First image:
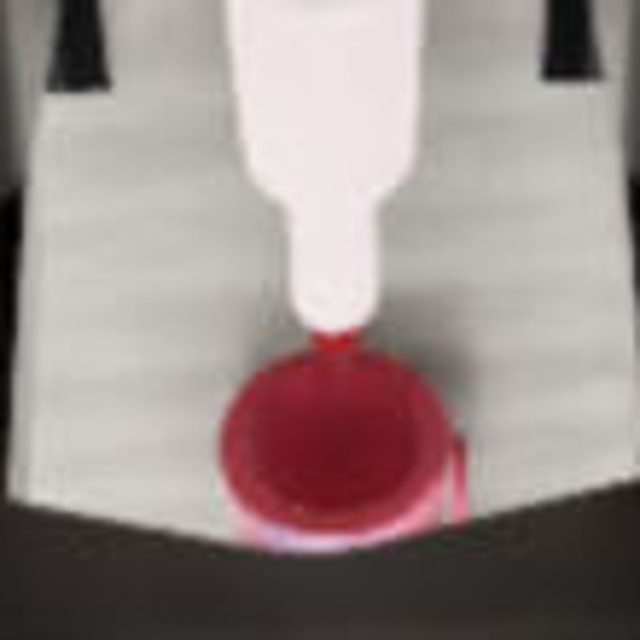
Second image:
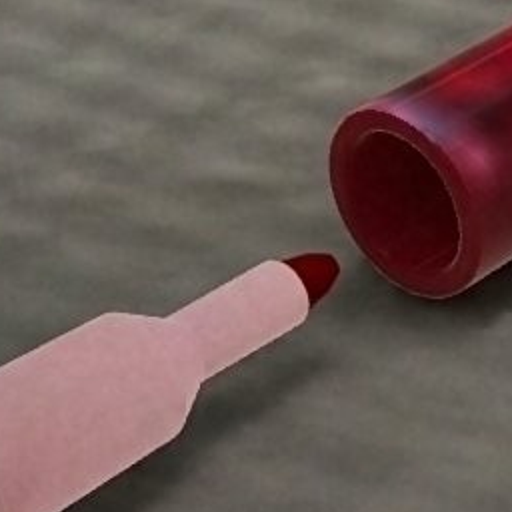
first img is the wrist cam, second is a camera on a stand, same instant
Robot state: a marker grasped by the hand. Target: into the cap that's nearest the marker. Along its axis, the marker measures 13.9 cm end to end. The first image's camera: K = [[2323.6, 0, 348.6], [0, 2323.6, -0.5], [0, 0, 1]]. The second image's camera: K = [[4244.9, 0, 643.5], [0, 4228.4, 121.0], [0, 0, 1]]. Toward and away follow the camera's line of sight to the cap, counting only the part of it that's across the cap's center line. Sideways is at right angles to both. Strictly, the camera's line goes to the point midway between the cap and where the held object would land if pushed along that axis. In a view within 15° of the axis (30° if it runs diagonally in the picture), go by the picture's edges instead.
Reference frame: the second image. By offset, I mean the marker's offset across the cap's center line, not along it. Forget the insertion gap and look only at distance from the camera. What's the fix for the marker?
Move it toward the camera.

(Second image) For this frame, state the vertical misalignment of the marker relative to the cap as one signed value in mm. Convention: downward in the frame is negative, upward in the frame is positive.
-1.2 mm

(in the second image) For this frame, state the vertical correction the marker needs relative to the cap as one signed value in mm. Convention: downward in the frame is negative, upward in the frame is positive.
+1.2 mm

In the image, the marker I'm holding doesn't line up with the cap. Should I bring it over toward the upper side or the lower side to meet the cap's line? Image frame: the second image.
upper
